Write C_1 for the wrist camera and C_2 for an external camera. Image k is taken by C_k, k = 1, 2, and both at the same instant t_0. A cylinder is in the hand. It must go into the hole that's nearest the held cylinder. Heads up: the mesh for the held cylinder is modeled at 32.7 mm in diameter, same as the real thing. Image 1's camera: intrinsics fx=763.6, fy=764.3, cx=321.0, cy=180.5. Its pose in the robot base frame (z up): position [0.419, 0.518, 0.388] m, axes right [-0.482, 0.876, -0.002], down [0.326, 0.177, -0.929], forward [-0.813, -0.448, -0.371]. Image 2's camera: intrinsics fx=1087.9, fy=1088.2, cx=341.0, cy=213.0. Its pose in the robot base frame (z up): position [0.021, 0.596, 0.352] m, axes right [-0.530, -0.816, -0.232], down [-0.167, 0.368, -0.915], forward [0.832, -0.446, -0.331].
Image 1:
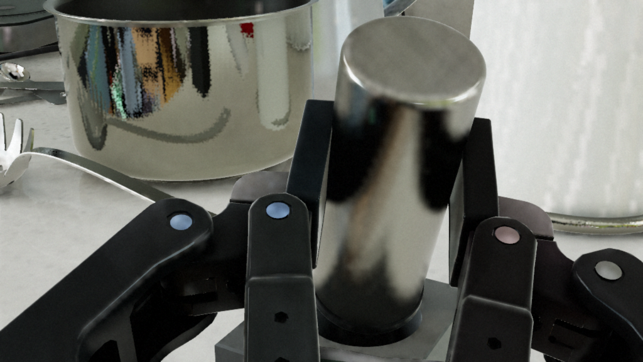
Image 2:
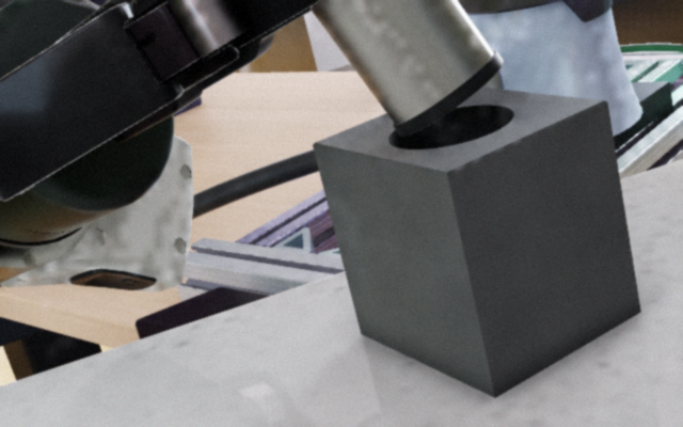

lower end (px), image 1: (365, 286)
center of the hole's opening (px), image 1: (363, 313)
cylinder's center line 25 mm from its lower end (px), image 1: (377, 229)
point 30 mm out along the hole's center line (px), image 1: (365, 218)
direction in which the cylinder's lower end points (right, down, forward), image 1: [-0.09, 0.70, 0.71]
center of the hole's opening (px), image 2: (450, 126)
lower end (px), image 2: (451, 99)
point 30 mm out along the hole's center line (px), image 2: (426, 15)
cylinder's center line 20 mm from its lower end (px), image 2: (406, 36)
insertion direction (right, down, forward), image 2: [0.23, 0.91, 0.33]
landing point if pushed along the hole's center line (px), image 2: (457, 126)
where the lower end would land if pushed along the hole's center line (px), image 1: (365, 309)
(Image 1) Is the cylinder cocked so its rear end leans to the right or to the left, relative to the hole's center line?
right
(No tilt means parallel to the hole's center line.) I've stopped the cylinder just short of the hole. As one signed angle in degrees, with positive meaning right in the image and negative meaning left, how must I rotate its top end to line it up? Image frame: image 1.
-6.5°
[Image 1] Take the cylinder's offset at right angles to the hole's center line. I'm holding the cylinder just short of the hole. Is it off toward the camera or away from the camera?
It's off away from the camera.
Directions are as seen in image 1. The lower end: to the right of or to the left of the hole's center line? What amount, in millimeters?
0.5 mm right
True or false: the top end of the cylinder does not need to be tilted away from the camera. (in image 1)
False
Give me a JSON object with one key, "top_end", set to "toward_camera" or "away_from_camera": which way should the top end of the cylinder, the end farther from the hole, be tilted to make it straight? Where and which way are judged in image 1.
{"top_end": "away_from_camera"}
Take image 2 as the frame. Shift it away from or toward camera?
Away
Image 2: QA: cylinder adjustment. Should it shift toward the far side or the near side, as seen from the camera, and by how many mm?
Far side, 1.6 mm
